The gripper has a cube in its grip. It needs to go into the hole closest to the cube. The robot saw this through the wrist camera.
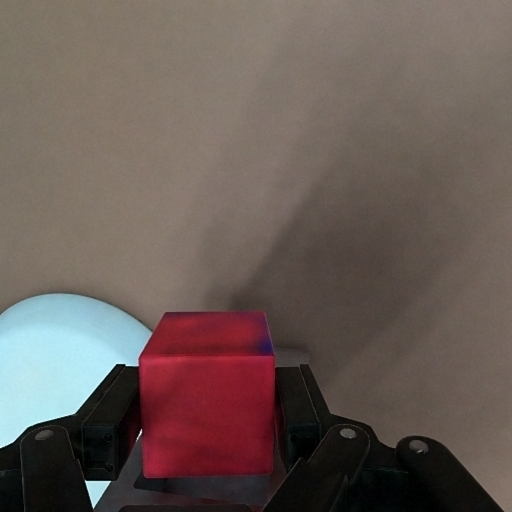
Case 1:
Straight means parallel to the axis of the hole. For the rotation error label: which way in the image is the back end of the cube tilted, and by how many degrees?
Right, 2°
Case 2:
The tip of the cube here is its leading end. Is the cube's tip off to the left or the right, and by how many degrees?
The left, 2°
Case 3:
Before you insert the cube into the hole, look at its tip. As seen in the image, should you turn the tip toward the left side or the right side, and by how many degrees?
The right side, 2 degrees
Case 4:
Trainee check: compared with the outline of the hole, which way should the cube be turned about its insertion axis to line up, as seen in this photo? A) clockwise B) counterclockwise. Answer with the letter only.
A
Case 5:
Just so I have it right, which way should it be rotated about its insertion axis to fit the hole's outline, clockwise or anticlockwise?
Clockwise
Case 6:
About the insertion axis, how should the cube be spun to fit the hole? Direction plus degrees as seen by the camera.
CW 12°
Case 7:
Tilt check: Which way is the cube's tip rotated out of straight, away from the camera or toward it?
The tip is rotated 5° toward the camera.
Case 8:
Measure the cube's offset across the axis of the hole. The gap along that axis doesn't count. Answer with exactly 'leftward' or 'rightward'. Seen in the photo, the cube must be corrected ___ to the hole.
rightward
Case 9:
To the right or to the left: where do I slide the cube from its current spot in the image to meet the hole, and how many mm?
To the right, 1.0 mm
